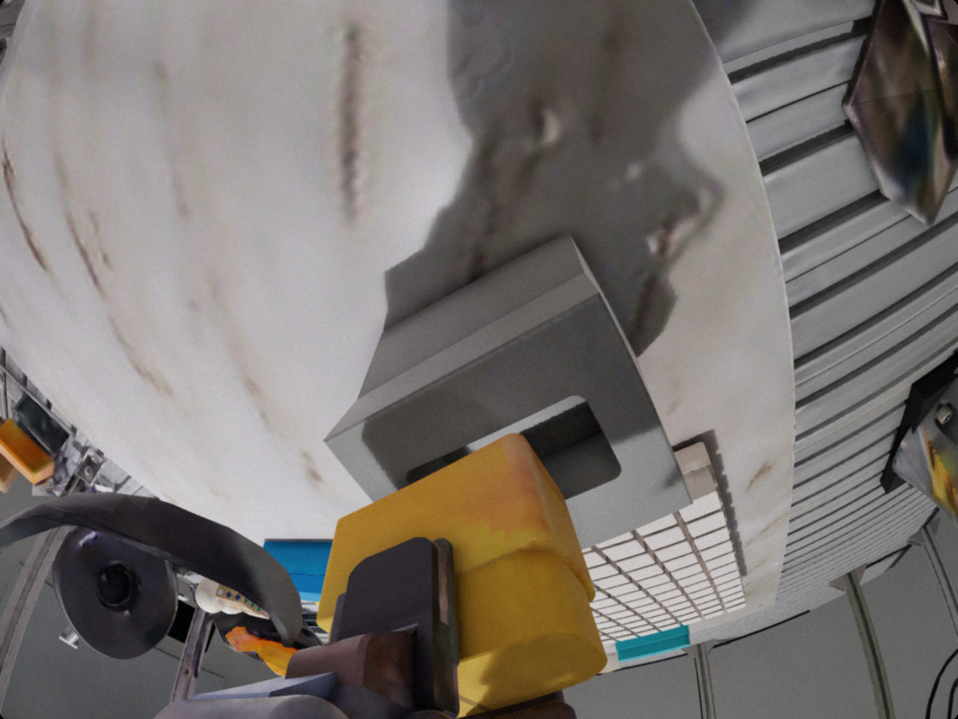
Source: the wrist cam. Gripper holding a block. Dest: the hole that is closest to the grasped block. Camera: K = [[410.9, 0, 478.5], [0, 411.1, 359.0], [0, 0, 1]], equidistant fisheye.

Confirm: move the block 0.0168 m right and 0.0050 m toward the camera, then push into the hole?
No. Swing the block's rear end 12 degrees left, pivoting on its leading end. Then make that move, and slide it straight in.
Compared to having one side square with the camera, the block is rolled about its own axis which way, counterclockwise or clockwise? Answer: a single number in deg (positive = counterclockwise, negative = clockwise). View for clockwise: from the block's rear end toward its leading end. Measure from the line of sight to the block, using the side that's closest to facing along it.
32
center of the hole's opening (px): (510, 477)
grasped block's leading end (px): (448, 515)
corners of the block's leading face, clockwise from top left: (332, 521), (518, 427), (567, 501), (396, 577)
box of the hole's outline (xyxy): [400, 391, 625, 539]
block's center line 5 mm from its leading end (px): (448, 527)
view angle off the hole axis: 38 degrees
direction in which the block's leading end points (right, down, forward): [-0.08, -0.38, 0.92]
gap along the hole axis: 0.0180 m
